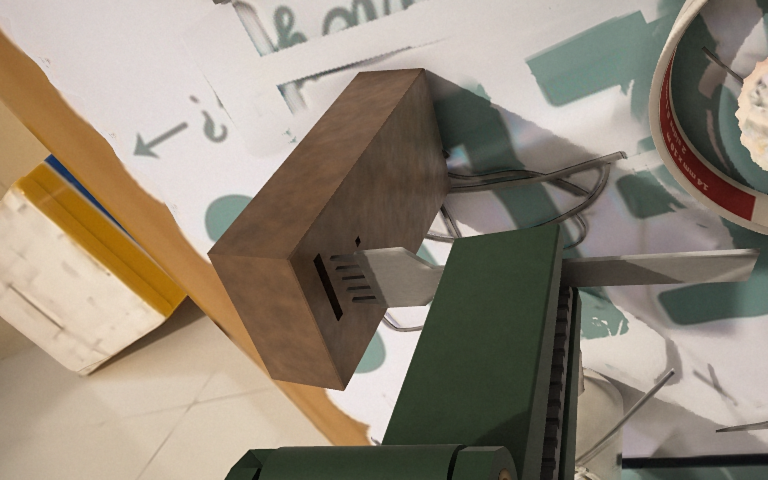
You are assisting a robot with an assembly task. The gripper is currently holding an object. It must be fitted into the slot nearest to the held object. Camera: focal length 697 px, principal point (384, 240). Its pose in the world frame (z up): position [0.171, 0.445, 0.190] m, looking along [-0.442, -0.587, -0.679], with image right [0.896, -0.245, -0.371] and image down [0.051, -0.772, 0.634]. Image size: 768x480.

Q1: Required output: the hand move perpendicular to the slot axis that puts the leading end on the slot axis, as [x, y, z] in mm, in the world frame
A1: [0.0, 0.6, 4.0]
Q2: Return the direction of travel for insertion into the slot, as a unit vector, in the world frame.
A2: [-1.00, 0.00, 0.00]
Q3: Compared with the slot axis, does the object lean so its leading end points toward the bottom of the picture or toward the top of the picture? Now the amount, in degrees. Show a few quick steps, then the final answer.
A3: Leading end at (341, 279)
50 mm back along its center line: (531, 273)
If it were straight, that would be at (535, 296)
The difference has a component of 22.9 px toward the top of the picture
At about 4.54 px/mm, that's 22.9 / 4.54 = 5.0 mm
Its back end leans asin(5.0 / 50) = 6° that way, so its leading end points toward the bottom of the picture
Answer: down, 6°
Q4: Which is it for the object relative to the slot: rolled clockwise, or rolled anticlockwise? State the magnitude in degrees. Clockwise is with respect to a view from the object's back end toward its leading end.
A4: anticlockwise, 3°
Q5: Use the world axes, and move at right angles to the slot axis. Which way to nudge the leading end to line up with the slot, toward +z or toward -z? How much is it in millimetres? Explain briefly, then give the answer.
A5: Move toward the bottom of the picture ≈ 2.5 mm, along [0.00, -0.70, 0.71]
Move away from the viewer ≈ -3.2 mm, along [0.00, -0.71, -0.70]
z: 2.5 × 0.71 + -3.2 × -0.7 = 4.0 mm
Answer: +z, 4.0 mm
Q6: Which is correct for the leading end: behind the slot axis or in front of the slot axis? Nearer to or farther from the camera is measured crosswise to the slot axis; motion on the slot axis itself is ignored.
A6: behind
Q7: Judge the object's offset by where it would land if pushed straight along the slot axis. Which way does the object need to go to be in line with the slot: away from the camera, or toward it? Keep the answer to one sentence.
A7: It needs to go toward the camera.
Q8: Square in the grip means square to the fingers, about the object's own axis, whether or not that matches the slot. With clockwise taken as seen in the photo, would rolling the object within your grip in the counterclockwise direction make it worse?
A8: Yes
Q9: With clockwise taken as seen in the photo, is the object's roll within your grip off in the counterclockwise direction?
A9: Yes
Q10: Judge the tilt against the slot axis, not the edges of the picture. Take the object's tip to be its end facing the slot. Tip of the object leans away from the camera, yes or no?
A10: Yes
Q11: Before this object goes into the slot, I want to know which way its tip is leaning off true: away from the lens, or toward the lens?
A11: Away from the lens
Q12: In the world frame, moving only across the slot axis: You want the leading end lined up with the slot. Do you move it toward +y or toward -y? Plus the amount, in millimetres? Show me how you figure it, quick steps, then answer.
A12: Move toward the bottom of the picture ≈ 2.5 mm, along [0.00, -0.70, 0.71]
Move away from the viewer ≈ -3.2 mm, along [0.00, -0.71, -0.70]
y: 2.5 × -0.7 + -3.2 × -0.71 = 0.5 mm
Answer: +y, 0.5 mm
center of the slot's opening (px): (328, 288)
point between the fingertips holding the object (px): (516, 281)
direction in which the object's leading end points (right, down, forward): [-0.86, 0.06, 0.51]
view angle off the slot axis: 60°
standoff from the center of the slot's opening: 1.5 mm
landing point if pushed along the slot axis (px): (336, 279)
